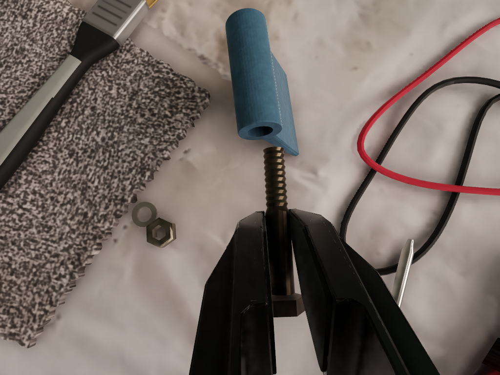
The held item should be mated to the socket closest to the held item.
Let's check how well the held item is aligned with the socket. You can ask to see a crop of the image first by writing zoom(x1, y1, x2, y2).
zoom(220, 110, 370, 260)
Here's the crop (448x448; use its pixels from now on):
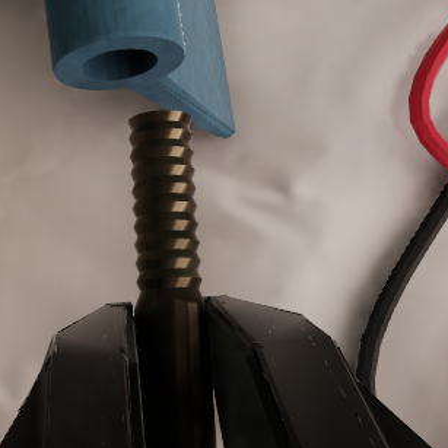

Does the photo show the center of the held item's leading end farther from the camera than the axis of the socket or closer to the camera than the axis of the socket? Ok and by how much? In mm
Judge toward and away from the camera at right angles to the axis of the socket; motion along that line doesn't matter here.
Farther, 2.5 mm

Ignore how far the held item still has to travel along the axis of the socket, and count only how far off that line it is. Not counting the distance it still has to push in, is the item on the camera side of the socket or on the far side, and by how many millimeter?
On the far side, 2.5 mm.

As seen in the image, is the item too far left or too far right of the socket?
Too far right

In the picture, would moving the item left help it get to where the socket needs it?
Yes

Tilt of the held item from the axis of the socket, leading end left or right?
Right

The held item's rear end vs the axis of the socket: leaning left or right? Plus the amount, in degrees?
Left, 4°
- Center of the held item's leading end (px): (159, 120)
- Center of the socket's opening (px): (119, 65)
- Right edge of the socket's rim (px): (158, 59)
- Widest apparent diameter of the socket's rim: 77 px
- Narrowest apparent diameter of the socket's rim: 30 px
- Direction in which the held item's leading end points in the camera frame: [-0.04, -0.98, 0.18]
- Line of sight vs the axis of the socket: 68°
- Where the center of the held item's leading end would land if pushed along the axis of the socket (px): (151, 67)
